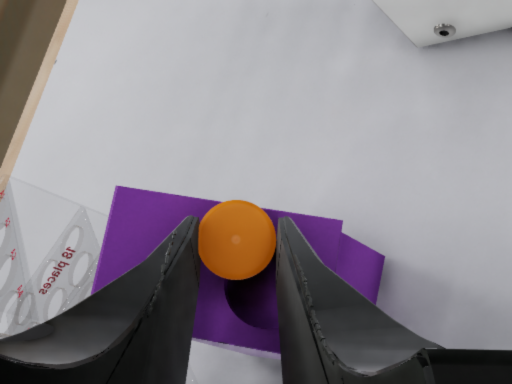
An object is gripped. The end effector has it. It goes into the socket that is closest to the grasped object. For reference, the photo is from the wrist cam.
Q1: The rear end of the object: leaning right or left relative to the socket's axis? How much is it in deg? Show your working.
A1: Leading end at (237, 240)
10 mm back along its center line: (236, 239)
If it were straight, that would be at (233, 235)
The difference has a component of 2.4 px right
At about 3.83 px/mm, that's 2.4 / 3.83 = 0.6 mm
Its rear end leans asin(0.6 / 10) = 3° that way, so its leading end points left
=> Right, 3°
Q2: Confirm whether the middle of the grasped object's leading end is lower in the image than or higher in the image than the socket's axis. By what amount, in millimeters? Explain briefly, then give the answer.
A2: Leading end at (237, 240), socket at (267, 284)
Gap along the axis ≈ 2.2 mm
Pushed straight in, it lands at (238, 241)
Its miss has a component of 42.8 px up in the image
Scale that way ≈ 3.61 px/mm
Offset = 42.8 / 3.61 = 11.9 mm
=> Higher, 11.9 mm
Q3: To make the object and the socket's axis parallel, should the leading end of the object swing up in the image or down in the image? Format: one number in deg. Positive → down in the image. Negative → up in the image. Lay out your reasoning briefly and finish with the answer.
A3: Leading end at (237, 240)
10 mm back along its center line: (236, 239)
If it were straight, that would be at (233, 235)
The difference has a component of 3.9 px down in the image
At about 3.83 px/mm, that's 3.9 / 3.83 = 1.0 mm
Its rear end leans asin(1.0 / 10) = 6° that way, so its leading end points up in the image
=> 6
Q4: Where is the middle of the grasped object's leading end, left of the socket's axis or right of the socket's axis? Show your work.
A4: Leading end at (237, 240), socket at (267, 284)
Gap along the axis ≈ 2.2 mm
Pushed straight in, it lands at (238, 241)
Its miss has a component of 28.2 px left
Scale that way ≈ 3.59 px/mm
Offset = 28.2 / 3.59 = 7.9 mm
=> Left
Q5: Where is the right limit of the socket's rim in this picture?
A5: (310, 284)
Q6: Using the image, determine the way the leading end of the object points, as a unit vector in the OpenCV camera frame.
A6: [0.02, 0.12, 0.99]
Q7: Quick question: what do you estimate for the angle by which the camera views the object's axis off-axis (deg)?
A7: 4°
